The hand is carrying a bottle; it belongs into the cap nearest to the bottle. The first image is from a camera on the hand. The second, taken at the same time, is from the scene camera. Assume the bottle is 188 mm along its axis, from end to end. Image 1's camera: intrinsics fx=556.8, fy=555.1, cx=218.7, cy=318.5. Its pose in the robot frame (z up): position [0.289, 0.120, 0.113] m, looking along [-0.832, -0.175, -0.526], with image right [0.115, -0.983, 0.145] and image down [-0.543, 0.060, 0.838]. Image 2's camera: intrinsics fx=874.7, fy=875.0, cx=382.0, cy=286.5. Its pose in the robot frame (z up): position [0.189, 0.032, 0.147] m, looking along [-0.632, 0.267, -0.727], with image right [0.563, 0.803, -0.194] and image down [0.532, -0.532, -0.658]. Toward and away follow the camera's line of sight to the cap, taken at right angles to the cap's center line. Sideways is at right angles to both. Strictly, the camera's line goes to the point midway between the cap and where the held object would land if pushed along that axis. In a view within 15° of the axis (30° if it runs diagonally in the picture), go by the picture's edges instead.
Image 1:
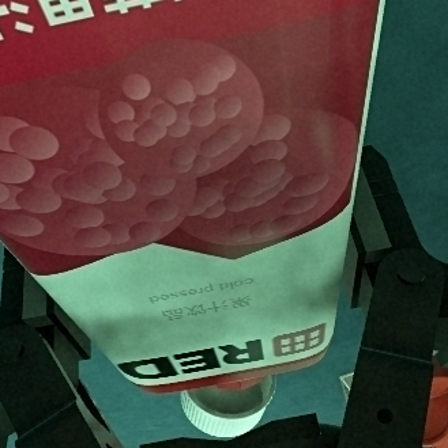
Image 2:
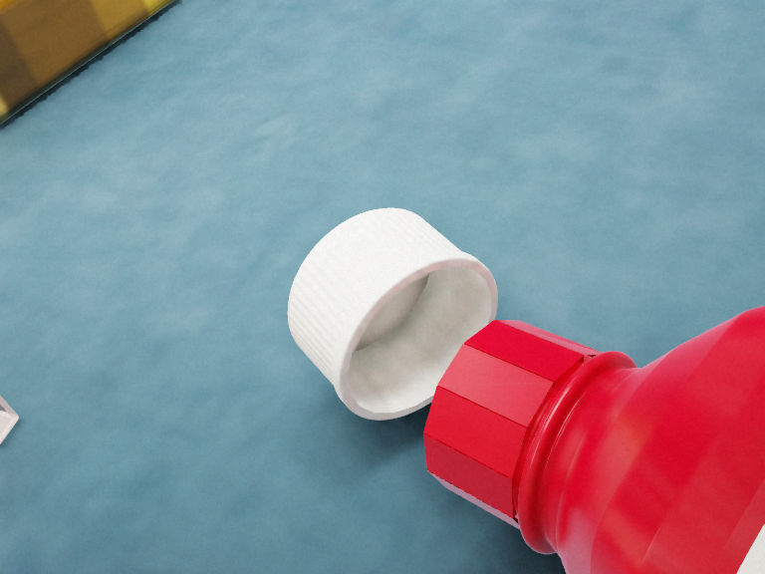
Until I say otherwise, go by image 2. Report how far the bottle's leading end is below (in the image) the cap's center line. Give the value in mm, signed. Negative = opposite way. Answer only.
0.4

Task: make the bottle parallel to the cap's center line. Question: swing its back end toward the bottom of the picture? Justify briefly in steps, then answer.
Leading end at (482, 403)
30 mm back along its center line: (629, 472)
If it were straight, that would be at (600, 517)
The difference has a component of 52.8 px toward the top of the picture
At about 6.15 px/mm, that's 52.8 / 6.15 = 8.6 mm
Its back end leans asin(8.6 / 30) = 17° that way, so its leading end points toward the bottom of the picture
Answer: Yes

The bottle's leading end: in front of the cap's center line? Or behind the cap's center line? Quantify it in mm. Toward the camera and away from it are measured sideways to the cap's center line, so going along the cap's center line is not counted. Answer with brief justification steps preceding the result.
Image 2: leading end at (482, 403), cap at (422, 342)
Image 1: leading end at (234, 348), cap at (229, 374)
Let g be the gap along the axis, d the offset away from image 2's camera, and s the offset downward in image 2
s ≈ 0.4 mm
In image 2 it looks 15.7 mm out along the axis: 0.82 g + 0.57 d = 15.7
In image 1 it looks -0.7 mm across the axis (right is positive): -0.67 d + 0.74 s = -0.7
Solving: g = 18.1 mm, d = 1.5 mm
Answer: 1.5 mm behind

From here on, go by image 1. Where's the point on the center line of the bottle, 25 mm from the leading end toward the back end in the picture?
(227, 322)

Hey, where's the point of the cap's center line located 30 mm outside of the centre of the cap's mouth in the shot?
(240, 335)

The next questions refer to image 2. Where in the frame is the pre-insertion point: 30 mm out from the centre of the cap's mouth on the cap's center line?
(525, 441)

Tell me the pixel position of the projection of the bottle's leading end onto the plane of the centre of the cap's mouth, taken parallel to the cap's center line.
(424, 347)

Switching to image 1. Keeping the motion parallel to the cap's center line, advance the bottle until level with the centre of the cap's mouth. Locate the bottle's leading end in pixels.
(228, 370)

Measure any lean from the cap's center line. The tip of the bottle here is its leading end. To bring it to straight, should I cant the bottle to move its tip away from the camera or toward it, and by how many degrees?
Tip toward the camera, 13°

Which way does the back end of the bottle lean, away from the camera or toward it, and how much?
Toward the camera, 13 degrees.
